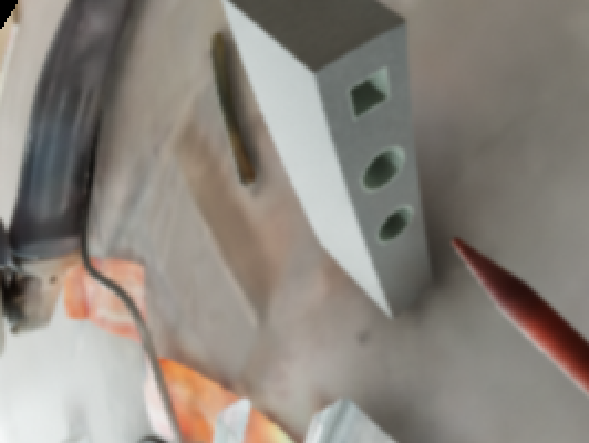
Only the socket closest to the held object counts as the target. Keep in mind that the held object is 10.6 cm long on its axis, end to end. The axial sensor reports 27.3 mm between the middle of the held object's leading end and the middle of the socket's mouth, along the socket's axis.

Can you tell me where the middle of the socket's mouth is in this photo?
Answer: (383, 169)
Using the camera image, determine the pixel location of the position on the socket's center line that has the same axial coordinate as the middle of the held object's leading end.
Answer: (462, 243)
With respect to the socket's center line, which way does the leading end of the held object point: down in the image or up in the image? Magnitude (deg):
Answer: Up, 0.8°
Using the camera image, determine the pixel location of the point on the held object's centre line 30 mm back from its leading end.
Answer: (562, 342)
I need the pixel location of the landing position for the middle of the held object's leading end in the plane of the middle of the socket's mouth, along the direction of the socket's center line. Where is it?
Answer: (371, 162)
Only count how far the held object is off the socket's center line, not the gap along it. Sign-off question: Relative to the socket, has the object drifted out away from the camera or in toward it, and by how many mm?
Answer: In toward the camera, 5.2 mm
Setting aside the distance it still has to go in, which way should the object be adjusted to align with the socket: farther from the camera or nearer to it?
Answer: Farther
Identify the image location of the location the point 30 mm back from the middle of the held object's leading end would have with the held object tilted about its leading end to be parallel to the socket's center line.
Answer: (563, 341)
